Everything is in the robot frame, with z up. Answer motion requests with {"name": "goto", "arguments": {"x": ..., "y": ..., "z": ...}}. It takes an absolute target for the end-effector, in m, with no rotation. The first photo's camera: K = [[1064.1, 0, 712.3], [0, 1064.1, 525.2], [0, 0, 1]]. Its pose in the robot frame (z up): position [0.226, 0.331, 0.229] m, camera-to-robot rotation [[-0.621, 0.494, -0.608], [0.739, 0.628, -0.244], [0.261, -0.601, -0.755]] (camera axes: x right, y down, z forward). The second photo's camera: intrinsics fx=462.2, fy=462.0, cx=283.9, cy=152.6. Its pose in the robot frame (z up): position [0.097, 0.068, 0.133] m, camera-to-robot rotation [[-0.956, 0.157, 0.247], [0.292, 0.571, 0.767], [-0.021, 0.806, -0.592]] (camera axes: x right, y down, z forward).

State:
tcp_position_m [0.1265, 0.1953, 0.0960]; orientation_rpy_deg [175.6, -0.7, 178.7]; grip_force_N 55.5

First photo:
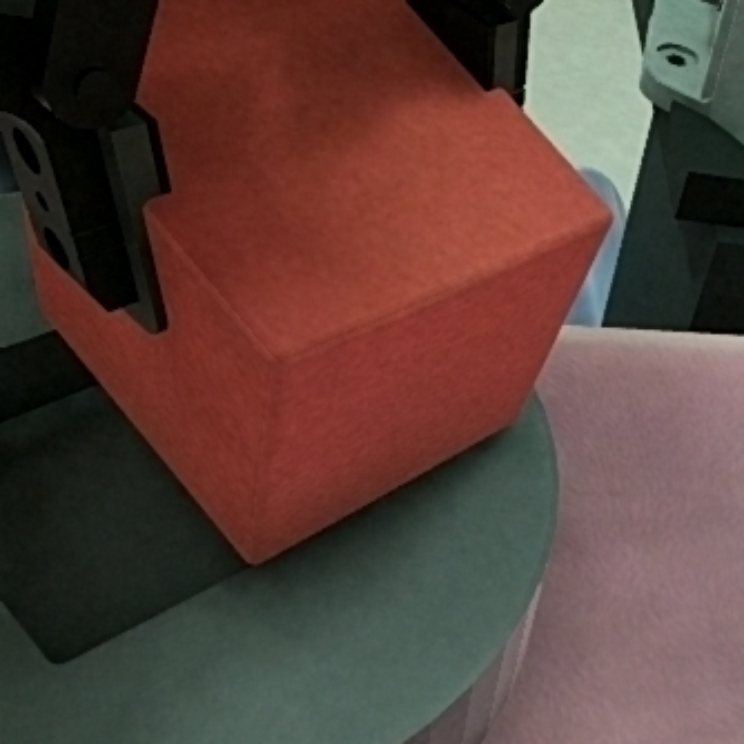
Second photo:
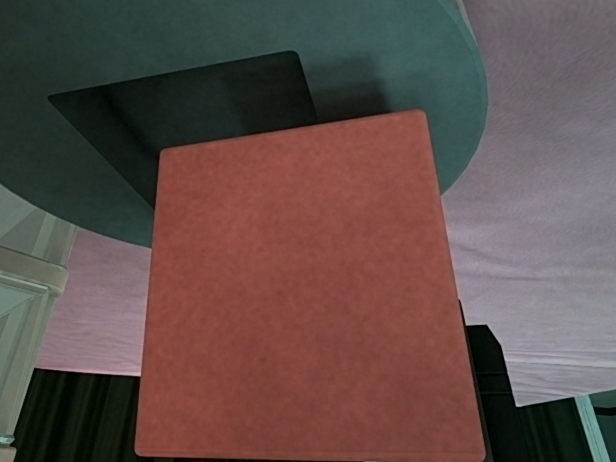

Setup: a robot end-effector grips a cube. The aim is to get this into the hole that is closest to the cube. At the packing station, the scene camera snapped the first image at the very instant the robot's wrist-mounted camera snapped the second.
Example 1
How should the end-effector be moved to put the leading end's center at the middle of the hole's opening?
{"name": "goto", "arguments": {"x": 0.1585, "y": 0.1884, "z": 0.0863}}

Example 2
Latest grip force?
55.5 N
